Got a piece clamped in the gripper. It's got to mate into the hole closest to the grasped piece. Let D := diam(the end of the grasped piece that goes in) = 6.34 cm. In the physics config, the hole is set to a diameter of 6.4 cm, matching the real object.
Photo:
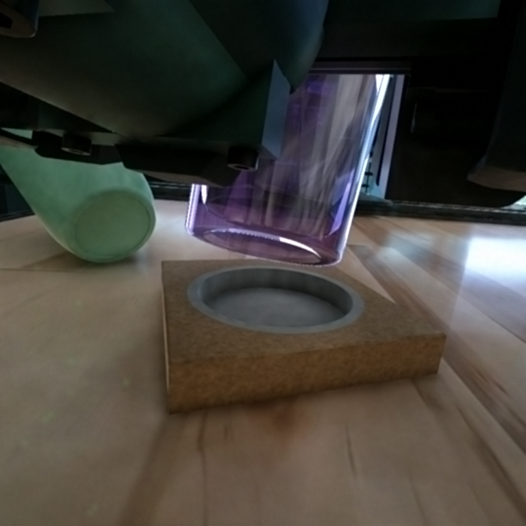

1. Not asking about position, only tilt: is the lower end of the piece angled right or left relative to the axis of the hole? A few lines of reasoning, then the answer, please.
Lower end at (262, 248)
50 mm back along its center line: (286, 132)
If it were straight, that would be at (271, 112)
The difference has a component of 16.1 px right
At about 2.59 px/mm, that's 16.1 / 2.59 = 6.2 mm
Its top leans asin(6.2 / 50) = 7° that way, so its lower end points left
Answer: Left
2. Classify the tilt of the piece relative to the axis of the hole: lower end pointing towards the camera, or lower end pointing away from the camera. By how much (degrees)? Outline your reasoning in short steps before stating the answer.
If it were straight, the piece would be seen about 76° from end-on
It's seen about 100° from end-on
Its top leans 100 - 76 = 24° away from the camera, so its lower end points towards the camera
Answer: Towards, 24°
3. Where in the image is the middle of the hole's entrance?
(275, 291)
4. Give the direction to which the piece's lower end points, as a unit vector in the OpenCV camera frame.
[-0.20, 0.97, -0.13]
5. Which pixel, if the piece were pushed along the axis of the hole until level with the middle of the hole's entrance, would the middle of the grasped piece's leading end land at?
(259, 292)
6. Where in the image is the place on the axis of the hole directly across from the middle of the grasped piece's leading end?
(278, 248)
